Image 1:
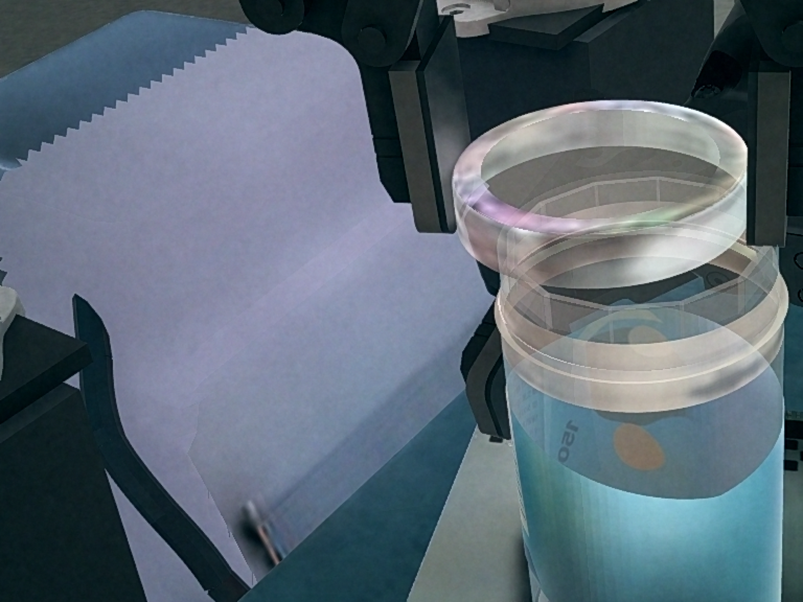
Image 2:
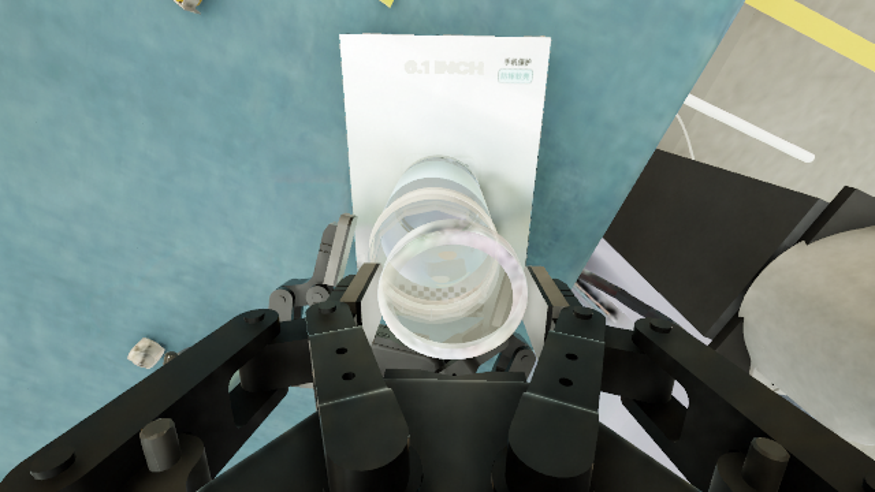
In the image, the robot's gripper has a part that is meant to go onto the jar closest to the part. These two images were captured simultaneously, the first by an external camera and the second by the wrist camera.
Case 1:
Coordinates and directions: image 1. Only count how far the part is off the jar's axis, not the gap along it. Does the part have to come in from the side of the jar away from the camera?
Yes
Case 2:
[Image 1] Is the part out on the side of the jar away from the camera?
Yes
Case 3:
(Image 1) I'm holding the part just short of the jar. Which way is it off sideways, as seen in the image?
Left.
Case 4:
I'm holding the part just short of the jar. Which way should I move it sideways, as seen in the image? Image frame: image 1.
Right.
